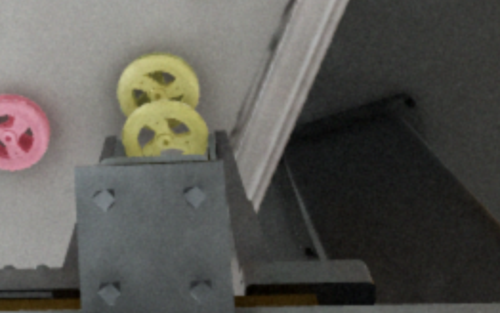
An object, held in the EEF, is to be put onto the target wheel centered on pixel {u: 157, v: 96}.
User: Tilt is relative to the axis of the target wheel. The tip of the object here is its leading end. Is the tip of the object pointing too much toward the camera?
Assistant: Yes

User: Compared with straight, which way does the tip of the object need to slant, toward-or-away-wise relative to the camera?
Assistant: Away from the camera

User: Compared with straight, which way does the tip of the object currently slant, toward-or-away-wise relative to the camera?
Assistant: Toward the camera

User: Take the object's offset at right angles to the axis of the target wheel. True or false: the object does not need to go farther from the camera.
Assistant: True

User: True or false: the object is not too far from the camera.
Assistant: False

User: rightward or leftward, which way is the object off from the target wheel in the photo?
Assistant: rightward

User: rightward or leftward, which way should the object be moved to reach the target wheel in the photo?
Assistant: leftward

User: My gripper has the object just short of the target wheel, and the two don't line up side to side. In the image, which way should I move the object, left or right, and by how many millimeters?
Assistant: Left, 1.8 mm
